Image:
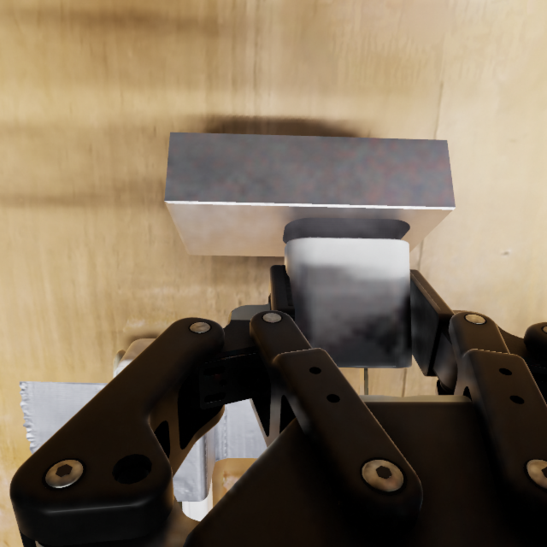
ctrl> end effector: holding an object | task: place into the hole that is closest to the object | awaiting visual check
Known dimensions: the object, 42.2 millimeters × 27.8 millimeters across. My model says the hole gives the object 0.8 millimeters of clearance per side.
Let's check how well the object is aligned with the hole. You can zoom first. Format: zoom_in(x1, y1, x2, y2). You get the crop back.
zoom_in(220, 170, 480, 430)
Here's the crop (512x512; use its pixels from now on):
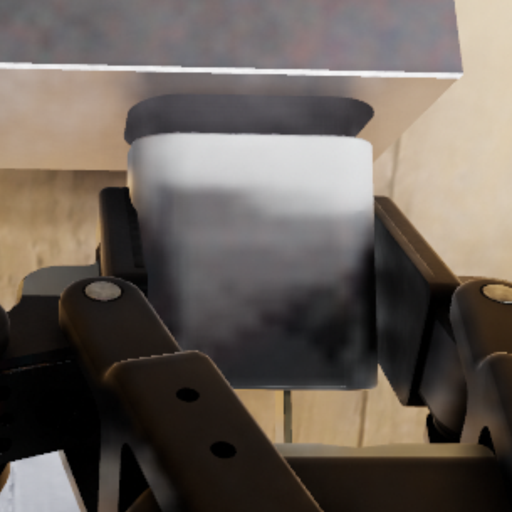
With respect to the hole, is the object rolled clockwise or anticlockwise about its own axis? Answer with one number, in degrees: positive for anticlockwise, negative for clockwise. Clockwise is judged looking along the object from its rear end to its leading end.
-1
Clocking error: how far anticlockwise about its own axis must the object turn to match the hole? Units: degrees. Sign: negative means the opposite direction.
1
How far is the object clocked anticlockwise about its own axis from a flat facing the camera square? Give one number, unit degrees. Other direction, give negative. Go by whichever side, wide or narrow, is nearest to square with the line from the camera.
-12
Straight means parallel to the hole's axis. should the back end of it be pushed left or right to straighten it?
right
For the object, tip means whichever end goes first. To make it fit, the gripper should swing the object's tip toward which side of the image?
Left
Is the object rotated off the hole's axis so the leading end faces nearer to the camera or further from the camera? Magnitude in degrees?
9° nearer
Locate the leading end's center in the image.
(245, 148)
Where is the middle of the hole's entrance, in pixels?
(244, 127)
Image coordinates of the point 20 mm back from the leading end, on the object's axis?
(246, 259)
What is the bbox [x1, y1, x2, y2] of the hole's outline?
[124, 93, 374, 155]
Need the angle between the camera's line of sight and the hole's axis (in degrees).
69
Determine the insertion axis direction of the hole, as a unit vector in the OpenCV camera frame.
[0.00, -0.96, 0.29]
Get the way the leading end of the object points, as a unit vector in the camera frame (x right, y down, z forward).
[0.01, -0.99, 0.12]
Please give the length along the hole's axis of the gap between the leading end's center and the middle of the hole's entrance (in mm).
4.3
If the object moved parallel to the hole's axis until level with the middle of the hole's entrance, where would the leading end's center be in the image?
(244, 126)
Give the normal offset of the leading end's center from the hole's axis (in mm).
0.4
